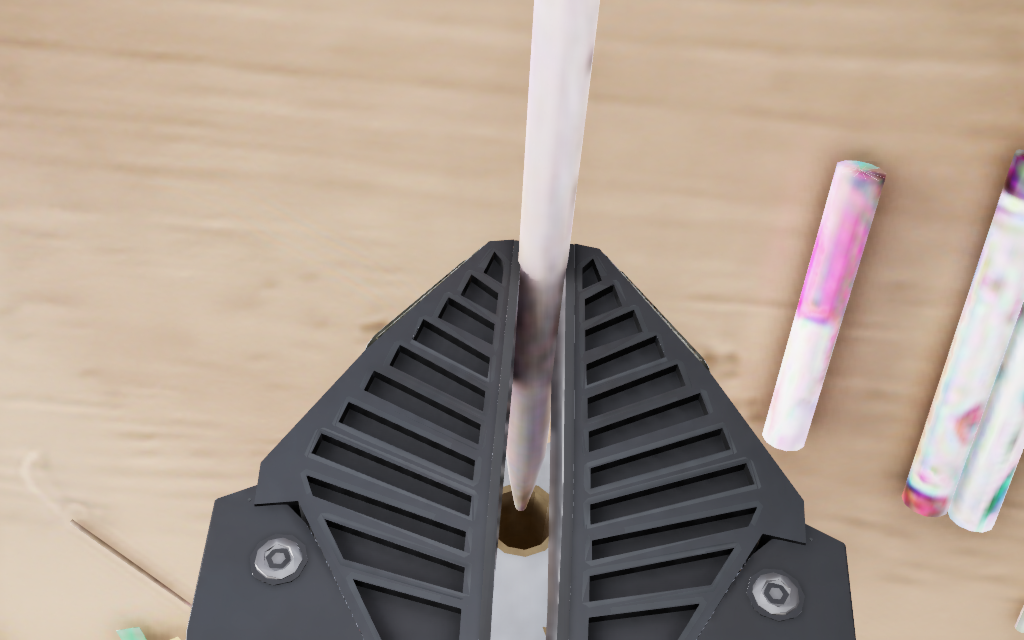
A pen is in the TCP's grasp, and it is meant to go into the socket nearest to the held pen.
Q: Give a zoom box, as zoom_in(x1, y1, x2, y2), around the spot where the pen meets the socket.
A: zoom_in(420, 410, 590, 580)
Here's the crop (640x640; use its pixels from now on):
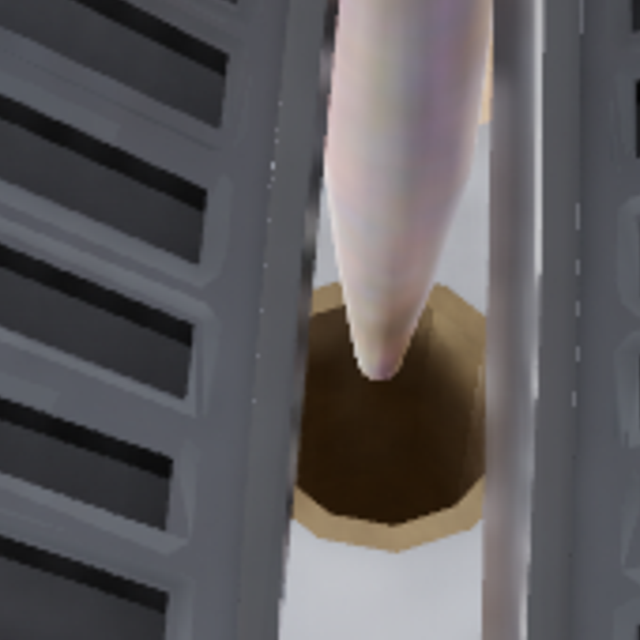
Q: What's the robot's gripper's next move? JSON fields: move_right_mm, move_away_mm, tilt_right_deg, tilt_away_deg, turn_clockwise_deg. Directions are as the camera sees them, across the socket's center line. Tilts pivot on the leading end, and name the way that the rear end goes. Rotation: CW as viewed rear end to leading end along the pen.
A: {"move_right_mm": 0.5, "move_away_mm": -2.4, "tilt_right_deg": 1, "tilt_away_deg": 0, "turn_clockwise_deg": 0}
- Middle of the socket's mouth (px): (382, 409)
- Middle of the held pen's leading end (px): (379, 360)
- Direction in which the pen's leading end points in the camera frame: [-0.03, 0.57, 0.82]
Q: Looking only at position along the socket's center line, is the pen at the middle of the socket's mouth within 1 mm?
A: Yes
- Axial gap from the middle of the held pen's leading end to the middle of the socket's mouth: 0.3 mm
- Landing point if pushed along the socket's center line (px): (378, 363)
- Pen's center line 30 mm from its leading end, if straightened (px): (415, 51)
